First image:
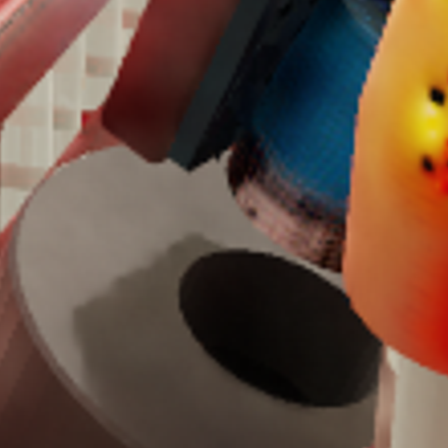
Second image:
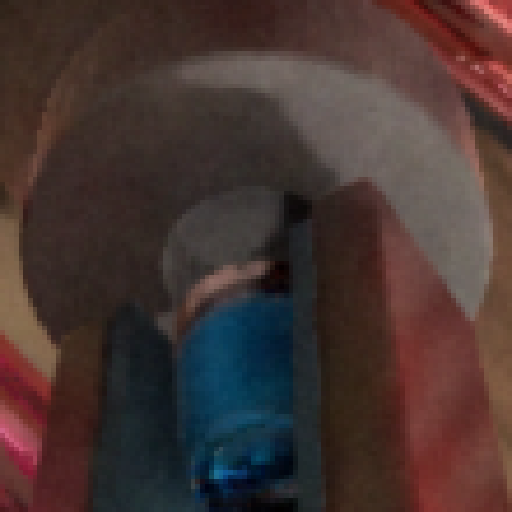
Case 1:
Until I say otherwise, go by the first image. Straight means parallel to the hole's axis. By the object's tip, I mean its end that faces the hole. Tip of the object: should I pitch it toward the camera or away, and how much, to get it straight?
Away, 3°
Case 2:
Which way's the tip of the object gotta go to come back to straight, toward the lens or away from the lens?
Away
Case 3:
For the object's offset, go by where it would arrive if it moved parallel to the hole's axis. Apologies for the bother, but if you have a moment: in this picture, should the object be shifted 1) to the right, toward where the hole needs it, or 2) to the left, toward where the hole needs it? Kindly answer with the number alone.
1
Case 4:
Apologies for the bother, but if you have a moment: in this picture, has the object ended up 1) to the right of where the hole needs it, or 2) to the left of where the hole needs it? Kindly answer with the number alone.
2
